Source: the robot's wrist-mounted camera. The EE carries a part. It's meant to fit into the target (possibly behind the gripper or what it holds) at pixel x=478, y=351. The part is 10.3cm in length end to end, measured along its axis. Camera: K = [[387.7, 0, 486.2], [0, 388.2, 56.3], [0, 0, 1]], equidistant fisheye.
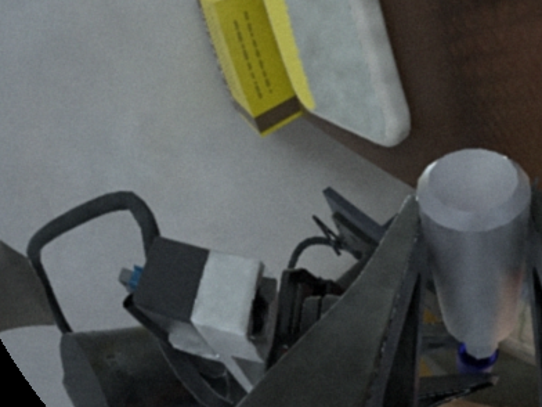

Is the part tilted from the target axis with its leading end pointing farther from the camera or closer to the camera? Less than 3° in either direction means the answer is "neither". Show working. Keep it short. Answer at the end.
Leading end at [481, 344]
50 mm back along its center line: [477, 291]
If it were straight, that would be at [495, 301]
The difference has a component of 4.8 px farther from the camera
At about 2.76 px/mm, that's 4.8 / 2.76 = 1.7 mm
Its tail end leans asin(1.7 / 50) = 2° that way, so its leading end points closer to the camera
So: neither
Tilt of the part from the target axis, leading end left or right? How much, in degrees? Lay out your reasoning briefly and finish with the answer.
Leading end at [481, 344]
50 mm back along its center line: [477, 291]
If it were straight, that would be at [495, 301]
The difference has a component of 20.0 px left
At about 3.2 px/mm, that's 20.0 / 3.2 = 6.2 mm
Its tail end leans asin(6.2 / 50) = 7° that way, so its leading end points right
So: right, 7°
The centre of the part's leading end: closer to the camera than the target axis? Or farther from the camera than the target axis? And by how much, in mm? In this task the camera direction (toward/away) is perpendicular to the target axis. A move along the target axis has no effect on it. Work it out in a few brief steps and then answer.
Leading end at [481, 344], target at [478, 351]
Gap along the axis ≈ 10.2 mm
Pushed straight in, it lands at [479, 350]
Its miss has a component of 1.1 px farther from the camera
Scale that way ≈ 2.03 px/mm
Offset = 1.1 / 2.03 = 0.5 mm
So: farther, 0.5 mm
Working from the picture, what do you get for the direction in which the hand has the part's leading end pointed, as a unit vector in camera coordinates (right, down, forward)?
[0.01, 0.89, 0.45]
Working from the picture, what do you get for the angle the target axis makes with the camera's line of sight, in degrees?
16°
